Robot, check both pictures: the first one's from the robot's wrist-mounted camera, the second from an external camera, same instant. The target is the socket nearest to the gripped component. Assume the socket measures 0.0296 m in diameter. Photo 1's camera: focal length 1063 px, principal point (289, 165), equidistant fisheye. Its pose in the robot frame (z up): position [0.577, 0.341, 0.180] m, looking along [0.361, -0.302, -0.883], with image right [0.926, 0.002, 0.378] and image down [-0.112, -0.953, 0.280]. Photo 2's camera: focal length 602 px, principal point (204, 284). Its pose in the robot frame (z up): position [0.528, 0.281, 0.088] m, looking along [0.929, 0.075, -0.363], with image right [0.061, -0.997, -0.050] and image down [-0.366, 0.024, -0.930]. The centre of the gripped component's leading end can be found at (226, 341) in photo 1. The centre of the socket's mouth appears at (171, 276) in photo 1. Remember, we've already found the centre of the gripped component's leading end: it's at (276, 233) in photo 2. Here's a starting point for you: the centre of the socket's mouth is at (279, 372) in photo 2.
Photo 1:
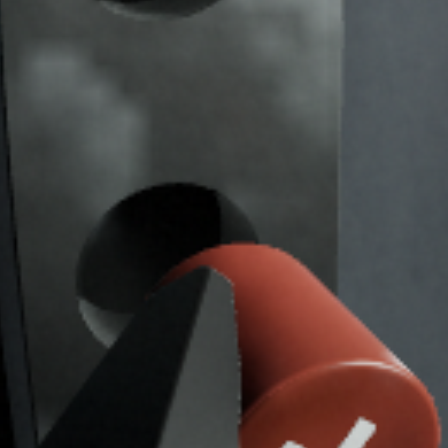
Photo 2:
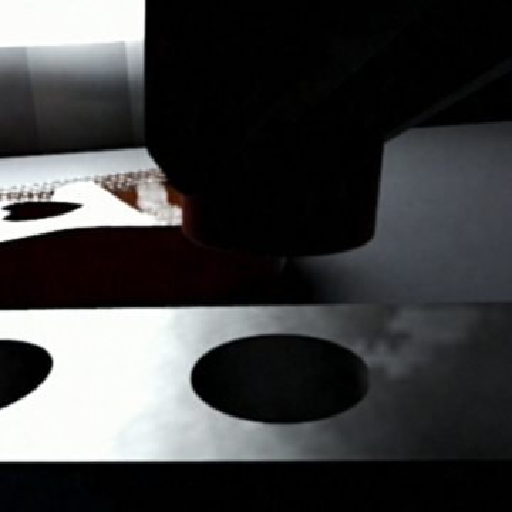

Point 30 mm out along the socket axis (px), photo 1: (237, 364)
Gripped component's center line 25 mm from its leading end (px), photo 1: (307, 441)
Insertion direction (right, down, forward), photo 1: [-0.38, -0.28, 0.88]
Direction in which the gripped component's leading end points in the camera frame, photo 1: [-0.42, -0.32, 0.85]
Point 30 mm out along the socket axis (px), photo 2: (278, 194)
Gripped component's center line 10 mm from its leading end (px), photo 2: (279, 166)
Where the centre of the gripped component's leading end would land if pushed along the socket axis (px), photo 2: (277, 370)
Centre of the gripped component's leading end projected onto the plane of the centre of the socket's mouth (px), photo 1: (174, 274)
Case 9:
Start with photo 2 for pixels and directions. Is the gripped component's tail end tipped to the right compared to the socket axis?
Yes
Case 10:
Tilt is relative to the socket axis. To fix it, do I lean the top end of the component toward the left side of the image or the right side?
Left side
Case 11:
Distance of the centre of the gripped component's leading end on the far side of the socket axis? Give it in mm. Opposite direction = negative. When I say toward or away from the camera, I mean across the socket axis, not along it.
1
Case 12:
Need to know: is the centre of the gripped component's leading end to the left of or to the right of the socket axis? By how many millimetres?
0 mm
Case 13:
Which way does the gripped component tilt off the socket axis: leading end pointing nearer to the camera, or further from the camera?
Nearer
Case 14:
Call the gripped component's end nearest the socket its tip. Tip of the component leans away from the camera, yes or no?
No
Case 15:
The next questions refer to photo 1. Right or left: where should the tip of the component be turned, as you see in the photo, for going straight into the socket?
right
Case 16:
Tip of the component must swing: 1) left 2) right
2
